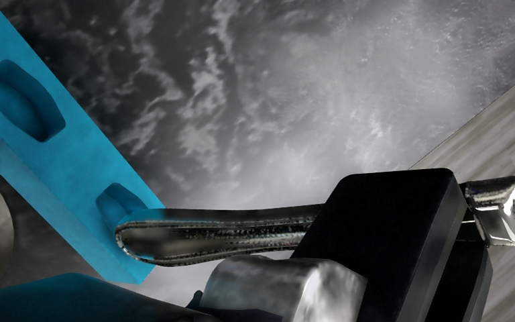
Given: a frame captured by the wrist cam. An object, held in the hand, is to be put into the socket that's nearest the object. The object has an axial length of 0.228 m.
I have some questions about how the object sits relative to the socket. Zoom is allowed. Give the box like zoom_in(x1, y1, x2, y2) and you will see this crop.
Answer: zoom_in(30, 62, 290, 322)
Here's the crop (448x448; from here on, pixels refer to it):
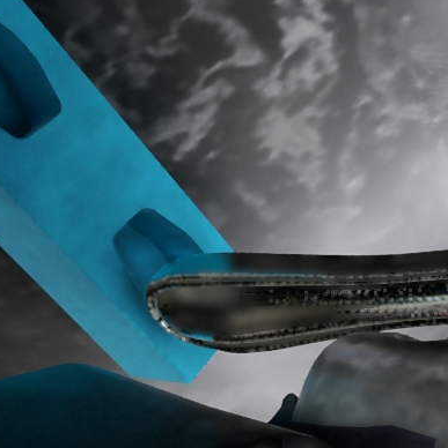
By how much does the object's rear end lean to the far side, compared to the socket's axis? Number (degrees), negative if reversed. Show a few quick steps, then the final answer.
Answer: Leading end at (165, 308)
50 mm back along its center line: (342, 294)
If it were straight, that would be at (320, 303)
The difference has a component of 22.7 px to the far side
At about 5.26 px/mm, that's 22.7 / 5.26 = 4.3 mm
Its rear end leans asin(4.3 / 50) = 5° that way, so its leading end points to the near side
So: 5
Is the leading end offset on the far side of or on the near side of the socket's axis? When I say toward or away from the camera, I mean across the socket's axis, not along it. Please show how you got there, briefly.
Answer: Leading end at (165, 308), socket at (171, 268)
Gap along the axis ≈ 2.7 mm
Pushed straight in, it lands at (158, 308)
Its miss has a component of 13.8 px to the near side
Scale that way ≈ 4.68 px/mm
Offset = 13.8 / 4.68 = 2.9 mm
So: near side
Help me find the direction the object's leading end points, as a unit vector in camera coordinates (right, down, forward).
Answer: [-0.74, 0.17, 0.65]
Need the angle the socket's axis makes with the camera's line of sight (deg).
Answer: 27 degrees
